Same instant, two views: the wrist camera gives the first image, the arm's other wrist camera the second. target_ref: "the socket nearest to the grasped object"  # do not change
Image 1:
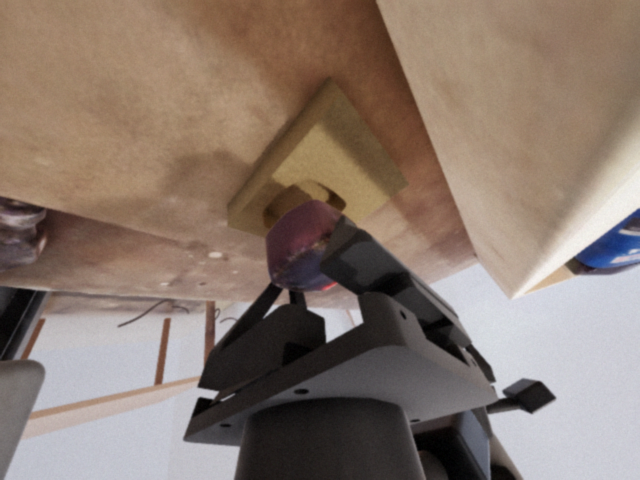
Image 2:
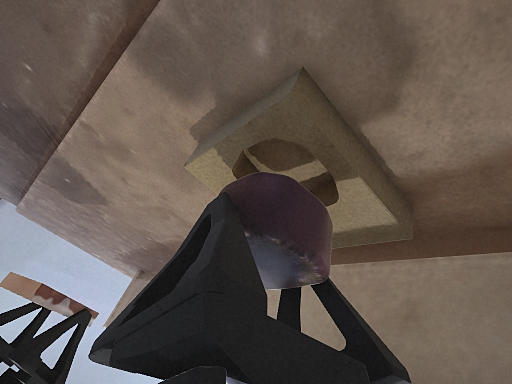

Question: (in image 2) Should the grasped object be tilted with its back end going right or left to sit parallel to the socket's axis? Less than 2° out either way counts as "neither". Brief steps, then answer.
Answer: Leading end at (272, 211)
30 mm back along its center line: (261, 257)
If it were straight, that would be at (255, 255)
The difference has a component of 6.5 px right
At about 1.88 px/mm, that's 6.5 / 1.88 = 3.5 mm
Its back end leans asin(3.5 / 30) = 7° that way, so its leading end points left
So: left
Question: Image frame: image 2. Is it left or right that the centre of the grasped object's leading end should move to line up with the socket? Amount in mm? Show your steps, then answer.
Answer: Leading end at (272, 211), socket at (282, 183)
Gap along the axis ≈ 22.6 mm
Pushed straight in, it lands at (282, 183)
Its miss has a component of 0.5 px right
Scale that way ≈ 1.56 px/mm
Offset = 0.5 / 1.56 = 0.3 mm
So: left, 0.3 mm
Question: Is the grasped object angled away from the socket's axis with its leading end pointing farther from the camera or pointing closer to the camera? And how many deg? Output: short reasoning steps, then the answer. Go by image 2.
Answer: If it were straight, the grasped object would be seen about 58° from end-on
It's seen about 56° from end-on
Its back end leans 58 - 56 = 2° closer to the camera, so its leading end points farther from the camera
So: farther, 2°
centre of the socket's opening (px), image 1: (305, 213)
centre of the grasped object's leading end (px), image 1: (311, 233)
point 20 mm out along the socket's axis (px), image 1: (311, 231)
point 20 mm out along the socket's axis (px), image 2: (272, 208)
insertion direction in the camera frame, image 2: [0.34, -0.75, 0.56]
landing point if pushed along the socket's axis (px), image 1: (305, 213)
